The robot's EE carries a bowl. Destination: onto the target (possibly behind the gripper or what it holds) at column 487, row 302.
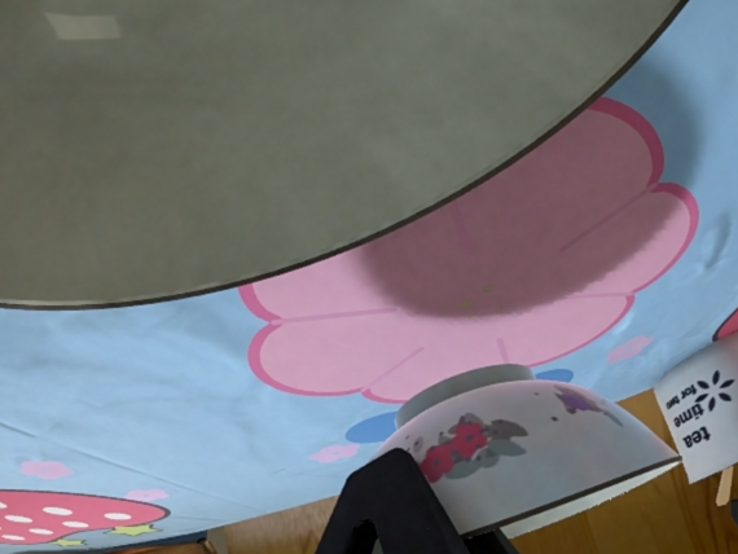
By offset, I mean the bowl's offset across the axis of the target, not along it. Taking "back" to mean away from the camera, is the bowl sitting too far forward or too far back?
too far forward
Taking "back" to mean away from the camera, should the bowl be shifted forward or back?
back
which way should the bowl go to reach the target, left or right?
right
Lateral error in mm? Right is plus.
-16.0 mm
